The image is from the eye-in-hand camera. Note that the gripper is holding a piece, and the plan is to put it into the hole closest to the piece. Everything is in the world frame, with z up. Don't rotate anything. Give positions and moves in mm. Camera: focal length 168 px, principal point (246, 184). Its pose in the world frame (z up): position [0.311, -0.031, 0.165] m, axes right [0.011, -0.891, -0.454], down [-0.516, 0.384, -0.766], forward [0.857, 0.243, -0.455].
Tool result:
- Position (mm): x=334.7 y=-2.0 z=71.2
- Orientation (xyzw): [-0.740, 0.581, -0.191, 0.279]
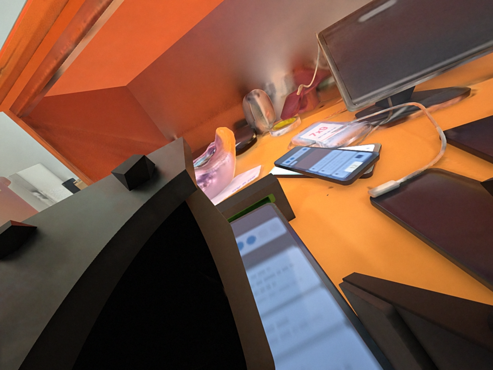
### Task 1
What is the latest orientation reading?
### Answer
[-0.740, 0.581, -0.191, 0.279]
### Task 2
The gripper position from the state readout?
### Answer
x=334.7 y=-2.0 z=71.2
